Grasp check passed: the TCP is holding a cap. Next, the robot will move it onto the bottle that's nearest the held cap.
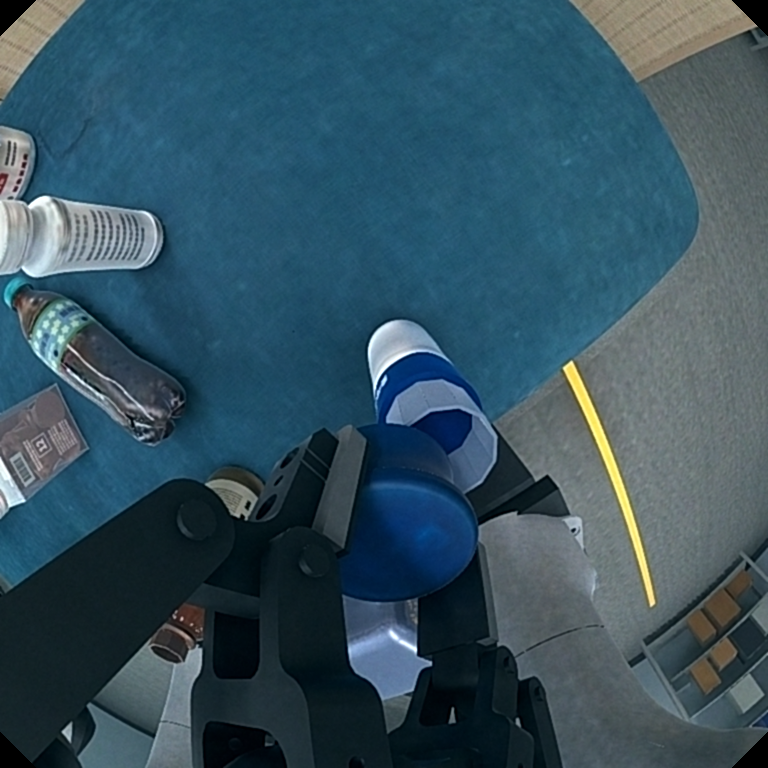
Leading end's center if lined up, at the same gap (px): [451, 468]
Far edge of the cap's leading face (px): [399, 532]
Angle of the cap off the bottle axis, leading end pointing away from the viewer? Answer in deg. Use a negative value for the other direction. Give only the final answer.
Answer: -1
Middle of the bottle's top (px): [445, 456]
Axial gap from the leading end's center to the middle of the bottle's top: 8.6 mm
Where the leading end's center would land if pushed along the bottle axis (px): [382, 471]
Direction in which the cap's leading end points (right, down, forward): [-0.05, -0.33, 0.94]
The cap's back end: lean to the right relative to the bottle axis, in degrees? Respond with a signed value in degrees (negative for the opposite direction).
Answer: 0
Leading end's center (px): [384, 484]
